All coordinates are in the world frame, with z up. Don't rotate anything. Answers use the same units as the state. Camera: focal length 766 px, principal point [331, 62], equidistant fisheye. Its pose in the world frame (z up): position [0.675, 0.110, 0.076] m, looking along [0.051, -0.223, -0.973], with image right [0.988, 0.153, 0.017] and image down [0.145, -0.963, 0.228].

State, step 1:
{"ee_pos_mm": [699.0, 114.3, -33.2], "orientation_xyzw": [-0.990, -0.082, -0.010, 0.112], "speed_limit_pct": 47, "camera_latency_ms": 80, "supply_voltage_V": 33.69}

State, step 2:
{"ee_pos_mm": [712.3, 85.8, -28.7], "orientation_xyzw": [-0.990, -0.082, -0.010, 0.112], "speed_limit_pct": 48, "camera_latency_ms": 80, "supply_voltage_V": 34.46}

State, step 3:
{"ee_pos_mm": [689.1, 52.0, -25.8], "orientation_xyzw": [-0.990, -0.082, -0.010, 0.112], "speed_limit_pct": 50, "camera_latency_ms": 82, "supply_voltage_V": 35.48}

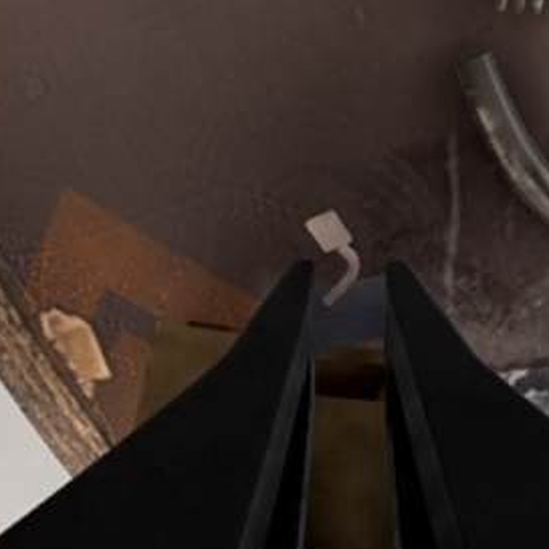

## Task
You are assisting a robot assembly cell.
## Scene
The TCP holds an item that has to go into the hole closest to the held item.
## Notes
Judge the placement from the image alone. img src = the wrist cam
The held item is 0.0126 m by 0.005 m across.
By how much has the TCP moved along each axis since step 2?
[-23.2, -33.8, 2.9]
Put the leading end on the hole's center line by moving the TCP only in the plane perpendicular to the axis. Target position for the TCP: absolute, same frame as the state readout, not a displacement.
[690.9, 52.1, -26.1]
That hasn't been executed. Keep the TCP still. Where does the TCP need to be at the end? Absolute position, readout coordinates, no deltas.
[689.1, 52.0, -25.8]
